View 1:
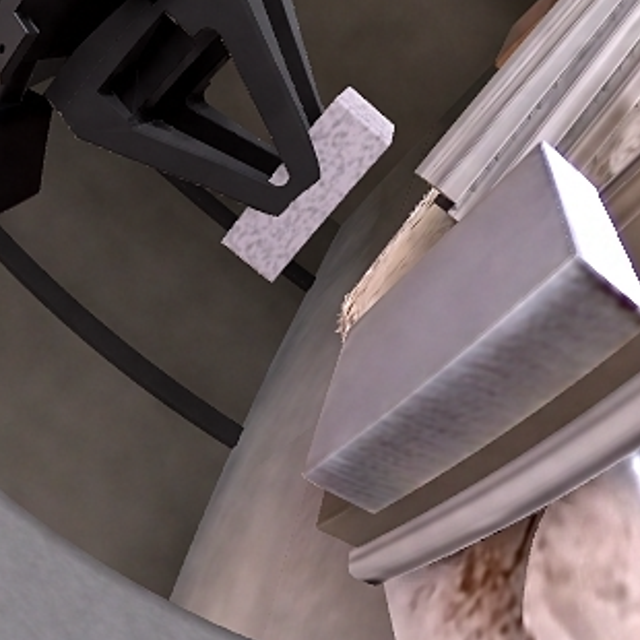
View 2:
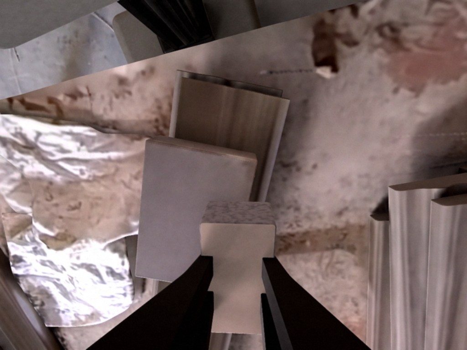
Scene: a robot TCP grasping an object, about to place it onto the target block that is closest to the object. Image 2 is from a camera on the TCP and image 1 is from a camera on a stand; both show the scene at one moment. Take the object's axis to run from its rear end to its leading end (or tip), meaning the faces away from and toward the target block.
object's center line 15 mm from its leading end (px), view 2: [237, 274]
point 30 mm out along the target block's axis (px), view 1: [334, 239]
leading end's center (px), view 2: [238, 253]
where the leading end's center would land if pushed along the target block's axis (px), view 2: [239, 221]
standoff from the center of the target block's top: 33.4 mm

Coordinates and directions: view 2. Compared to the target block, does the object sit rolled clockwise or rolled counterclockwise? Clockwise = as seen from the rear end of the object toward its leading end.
counterclockwise
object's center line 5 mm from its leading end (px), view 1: [321, 191]
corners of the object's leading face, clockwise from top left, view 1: [395, 125], [392, 143], [271, 284], [290, 247]
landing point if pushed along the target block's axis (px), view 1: [415, 265]
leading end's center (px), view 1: [333, 202]
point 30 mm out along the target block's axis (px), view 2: [178, 252]
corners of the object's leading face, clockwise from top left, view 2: [206, 200], [270, 201], [265, 299], [210, 297]

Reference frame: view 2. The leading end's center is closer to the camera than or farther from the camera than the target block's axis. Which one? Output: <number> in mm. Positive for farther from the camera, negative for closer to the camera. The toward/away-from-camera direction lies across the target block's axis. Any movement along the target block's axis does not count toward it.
-10.0

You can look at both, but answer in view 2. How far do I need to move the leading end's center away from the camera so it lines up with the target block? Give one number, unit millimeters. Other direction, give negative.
+10.0
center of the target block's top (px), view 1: [422, 305]
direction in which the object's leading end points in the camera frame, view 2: [0.04, -0.30, 0.95]
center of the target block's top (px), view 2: [190, 224]
